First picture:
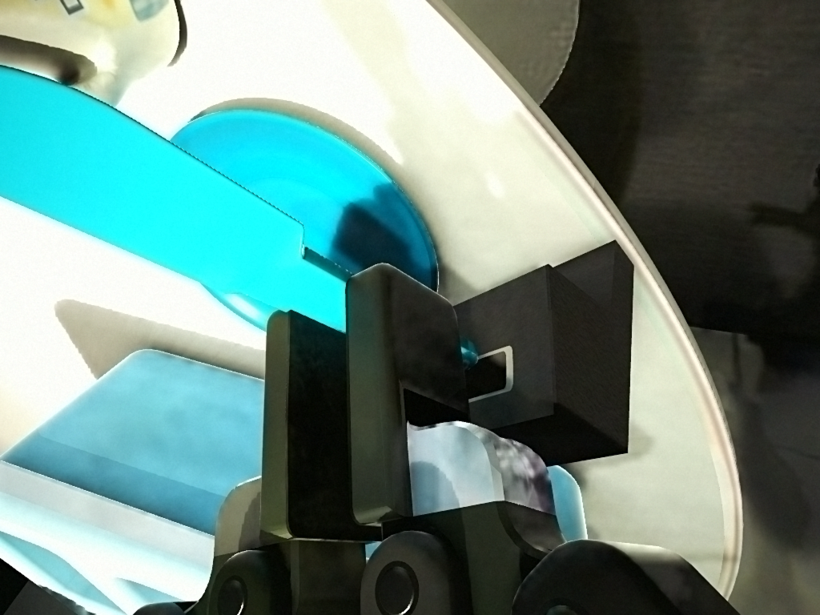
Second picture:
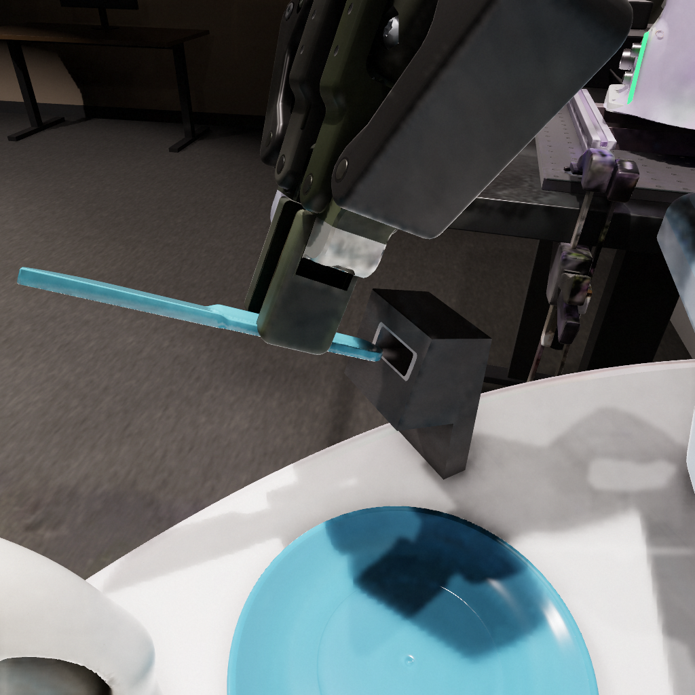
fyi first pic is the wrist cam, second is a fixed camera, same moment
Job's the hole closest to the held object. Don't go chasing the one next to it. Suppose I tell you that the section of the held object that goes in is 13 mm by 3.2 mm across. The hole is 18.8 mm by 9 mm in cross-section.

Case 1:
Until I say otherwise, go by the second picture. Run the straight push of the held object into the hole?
Not yet. Swing the held object's tail end 12 deg down in the image and 4 deg closer to the camera, pivoting on its leading end. Turn it 7 deg clockwise, as seen from its tail end. Then guide it straight in.
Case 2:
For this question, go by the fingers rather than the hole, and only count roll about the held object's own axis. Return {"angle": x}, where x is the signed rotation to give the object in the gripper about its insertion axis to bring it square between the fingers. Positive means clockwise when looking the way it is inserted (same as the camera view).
{"angle": 2}
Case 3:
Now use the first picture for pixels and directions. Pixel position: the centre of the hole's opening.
(472, 379)
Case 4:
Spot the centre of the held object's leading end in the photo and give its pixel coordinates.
(462, 366)
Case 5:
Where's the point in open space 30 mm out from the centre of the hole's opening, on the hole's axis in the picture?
(370, 326)
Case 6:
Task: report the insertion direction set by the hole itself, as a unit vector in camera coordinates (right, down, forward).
[0.72, 0.41, 0.56]
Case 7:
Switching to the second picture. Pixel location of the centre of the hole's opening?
(393, 350)
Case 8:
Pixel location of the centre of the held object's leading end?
(379, 352)
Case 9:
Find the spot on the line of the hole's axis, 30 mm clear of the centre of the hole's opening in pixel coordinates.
(316, 352)
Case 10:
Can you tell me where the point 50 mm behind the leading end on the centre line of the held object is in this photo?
(235, 319)
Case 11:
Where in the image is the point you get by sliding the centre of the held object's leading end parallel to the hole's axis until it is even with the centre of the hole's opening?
(390, 352)
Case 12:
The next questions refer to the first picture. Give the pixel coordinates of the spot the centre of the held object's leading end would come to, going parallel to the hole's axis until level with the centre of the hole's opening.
(476, 373)
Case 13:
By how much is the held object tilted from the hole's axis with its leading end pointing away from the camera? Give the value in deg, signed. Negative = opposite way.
13
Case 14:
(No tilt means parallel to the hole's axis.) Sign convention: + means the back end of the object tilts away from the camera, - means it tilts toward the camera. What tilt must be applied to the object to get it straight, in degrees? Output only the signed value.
+13
